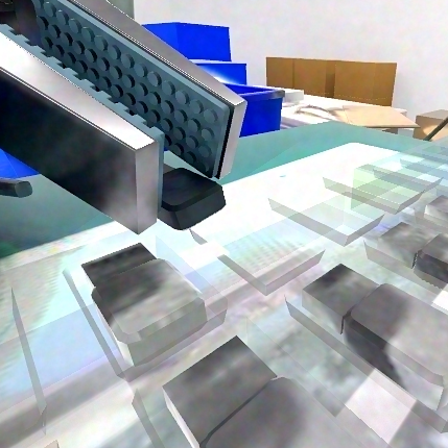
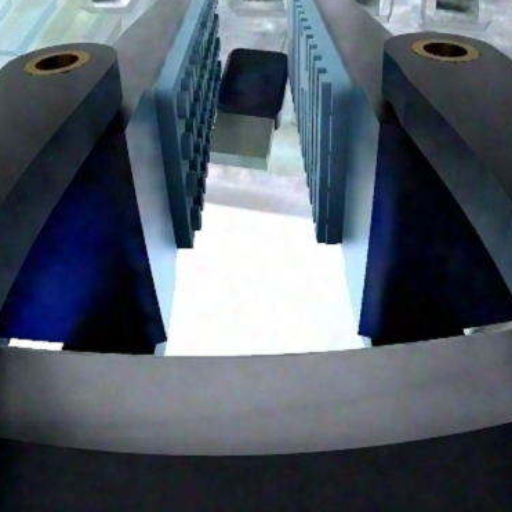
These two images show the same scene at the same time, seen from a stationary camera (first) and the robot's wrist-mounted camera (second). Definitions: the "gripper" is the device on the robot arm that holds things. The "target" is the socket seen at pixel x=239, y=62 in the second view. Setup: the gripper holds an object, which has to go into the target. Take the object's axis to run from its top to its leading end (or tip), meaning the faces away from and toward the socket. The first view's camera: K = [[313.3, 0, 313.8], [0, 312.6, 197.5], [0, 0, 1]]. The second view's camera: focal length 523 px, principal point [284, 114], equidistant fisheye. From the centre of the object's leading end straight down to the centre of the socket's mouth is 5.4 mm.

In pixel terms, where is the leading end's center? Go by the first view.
[174, 202]

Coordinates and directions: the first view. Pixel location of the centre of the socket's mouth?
[253, 235]

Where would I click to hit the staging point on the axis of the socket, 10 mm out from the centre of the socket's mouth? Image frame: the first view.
[251, 199]

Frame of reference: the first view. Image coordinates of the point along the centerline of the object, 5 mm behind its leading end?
[169, 186]

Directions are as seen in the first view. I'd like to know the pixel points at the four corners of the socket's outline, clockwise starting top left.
[184, 224], [244, 202], [328, 247], [265, 285]

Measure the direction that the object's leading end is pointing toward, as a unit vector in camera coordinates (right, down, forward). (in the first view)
[0.04, 0.84, 0.54]

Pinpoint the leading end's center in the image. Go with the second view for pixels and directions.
[250, 115]

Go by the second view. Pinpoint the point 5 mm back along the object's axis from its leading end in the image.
[249, 101]

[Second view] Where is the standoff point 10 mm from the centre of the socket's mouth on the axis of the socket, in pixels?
[230, 35]

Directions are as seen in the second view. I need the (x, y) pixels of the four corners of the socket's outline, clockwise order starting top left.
[224, 16], [290, 19], [257, 119], [182, 111]

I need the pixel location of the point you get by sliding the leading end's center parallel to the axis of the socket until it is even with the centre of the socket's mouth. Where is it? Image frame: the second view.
[255, 130]

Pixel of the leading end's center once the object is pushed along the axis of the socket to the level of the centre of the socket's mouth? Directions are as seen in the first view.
[177, 220]

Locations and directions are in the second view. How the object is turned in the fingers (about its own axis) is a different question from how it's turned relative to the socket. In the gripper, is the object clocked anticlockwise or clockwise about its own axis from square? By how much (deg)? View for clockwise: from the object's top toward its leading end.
Clockwise, 11°

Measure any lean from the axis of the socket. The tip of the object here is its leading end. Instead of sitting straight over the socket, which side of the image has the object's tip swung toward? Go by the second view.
Left

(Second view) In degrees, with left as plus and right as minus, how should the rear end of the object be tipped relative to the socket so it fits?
+9°

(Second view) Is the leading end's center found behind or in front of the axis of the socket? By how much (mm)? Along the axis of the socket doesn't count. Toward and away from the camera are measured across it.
In front, 22.6 mm

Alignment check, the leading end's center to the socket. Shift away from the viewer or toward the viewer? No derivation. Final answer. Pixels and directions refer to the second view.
Away

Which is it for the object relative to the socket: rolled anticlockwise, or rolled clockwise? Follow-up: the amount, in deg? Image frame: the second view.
Anticlockwise, 5°

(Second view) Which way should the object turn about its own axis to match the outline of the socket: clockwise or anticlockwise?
Clockwise

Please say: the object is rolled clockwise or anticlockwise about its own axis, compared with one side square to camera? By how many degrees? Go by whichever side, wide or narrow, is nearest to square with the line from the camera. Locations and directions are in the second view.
Clockwise, 14°

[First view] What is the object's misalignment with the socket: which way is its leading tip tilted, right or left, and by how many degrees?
Right, 7 degrees

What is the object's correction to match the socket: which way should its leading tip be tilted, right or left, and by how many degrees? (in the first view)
Left, 7 degrees
